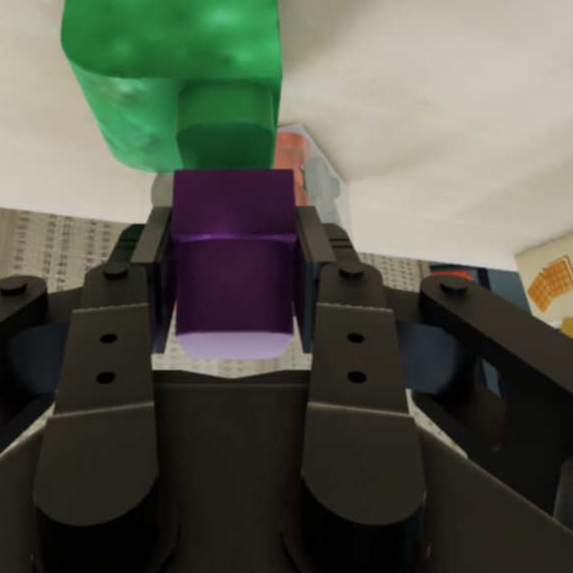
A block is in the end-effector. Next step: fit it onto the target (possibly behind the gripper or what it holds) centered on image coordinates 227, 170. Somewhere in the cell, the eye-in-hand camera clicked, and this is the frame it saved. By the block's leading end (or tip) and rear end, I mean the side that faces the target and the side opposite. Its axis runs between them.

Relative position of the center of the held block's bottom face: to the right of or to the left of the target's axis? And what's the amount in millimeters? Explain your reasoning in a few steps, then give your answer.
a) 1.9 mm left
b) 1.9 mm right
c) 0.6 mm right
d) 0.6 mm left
Leading end at (233,210), target at (227,170)
Gap along the axis ≈ 12.1 mm
Pushed straight on, it lands at (233,174)
Its miss has a component of 6.0 px right
Scale that way ≈ 3.24 px/mm
Offset = 6.0 / 3.24 = 1.9 mm
=> b
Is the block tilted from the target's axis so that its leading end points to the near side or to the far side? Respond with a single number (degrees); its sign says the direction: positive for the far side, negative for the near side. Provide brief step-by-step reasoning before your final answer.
If it were straight, the block would be seen about 69° from end-on
It's seen about 71° from end-on
Its rear end leans 71 - 69 = 2° to the far side, so its leading end points to the near side
=> -2
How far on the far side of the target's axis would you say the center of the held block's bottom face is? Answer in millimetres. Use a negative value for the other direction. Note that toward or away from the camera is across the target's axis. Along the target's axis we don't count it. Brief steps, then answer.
Leading end at (233,210), target at (227,170)
Gap along the axis ≈ 12.1 mm
Pushed straight on, it lands at (233,174)
Its miss has a component of 4.0 px to the far side
Scale that way ≈ 1.35 px/mm
Offset = 4.0 / 1.35 = 3.0 mm
=> 3.0
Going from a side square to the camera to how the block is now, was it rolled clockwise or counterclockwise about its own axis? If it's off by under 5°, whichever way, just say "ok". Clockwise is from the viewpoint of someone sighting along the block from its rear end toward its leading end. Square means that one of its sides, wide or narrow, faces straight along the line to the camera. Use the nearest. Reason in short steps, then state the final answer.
Across its leading end, its midline runs from (183,210) to (284,210)
Square to the camera, that would run from (183,210) to (284,210)
So it's rolled about 0°
=> ok
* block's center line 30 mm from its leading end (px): (234,313)
